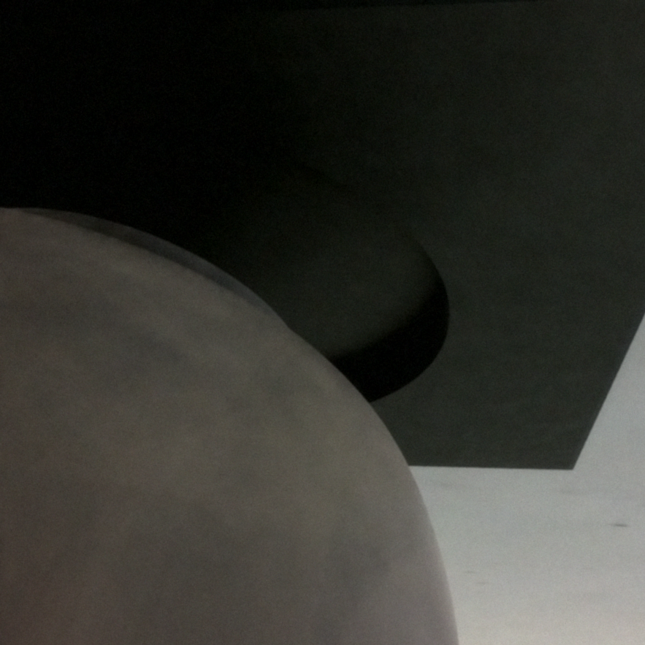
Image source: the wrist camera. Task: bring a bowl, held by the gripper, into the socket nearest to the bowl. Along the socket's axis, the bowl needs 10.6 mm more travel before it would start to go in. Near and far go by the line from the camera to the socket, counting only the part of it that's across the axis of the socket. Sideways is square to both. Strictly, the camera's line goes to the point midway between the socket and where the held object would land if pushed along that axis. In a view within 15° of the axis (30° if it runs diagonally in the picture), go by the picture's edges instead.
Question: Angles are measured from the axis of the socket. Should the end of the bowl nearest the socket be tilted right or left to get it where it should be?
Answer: left

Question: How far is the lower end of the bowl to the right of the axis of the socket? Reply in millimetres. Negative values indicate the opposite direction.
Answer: -10.3

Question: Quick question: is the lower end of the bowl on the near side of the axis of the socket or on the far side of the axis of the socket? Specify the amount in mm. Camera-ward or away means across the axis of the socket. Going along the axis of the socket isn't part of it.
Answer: near side, 8.6 mm
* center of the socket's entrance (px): [204, 315]
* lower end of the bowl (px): [132, 330]
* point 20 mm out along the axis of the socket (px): [183, 421]
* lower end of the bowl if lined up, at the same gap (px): [193, 369]
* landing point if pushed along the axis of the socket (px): [147, 273]
